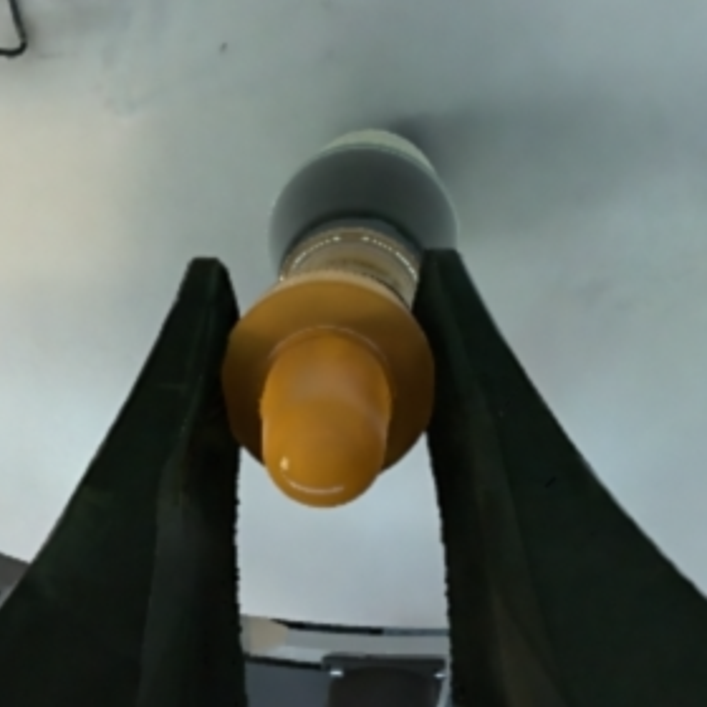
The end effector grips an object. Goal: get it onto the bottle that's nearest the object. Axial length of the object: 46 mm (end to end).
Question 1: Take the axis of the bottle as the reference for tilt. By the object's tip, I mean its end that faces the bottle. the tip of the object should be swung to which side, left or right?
right
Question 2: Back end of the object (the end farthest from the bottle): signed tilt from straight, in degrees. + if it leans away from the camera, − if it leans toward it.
-14.2°
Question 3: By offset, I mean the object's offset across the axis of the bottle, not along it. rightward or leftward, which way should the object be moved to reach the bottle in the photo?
rightward
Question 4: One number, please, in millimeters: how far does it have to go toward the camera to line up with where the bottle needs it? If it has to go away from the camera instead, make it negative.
+2 mm
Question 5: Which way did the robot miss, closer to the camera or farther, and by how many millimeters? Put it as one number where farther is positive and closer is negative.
+2 mm
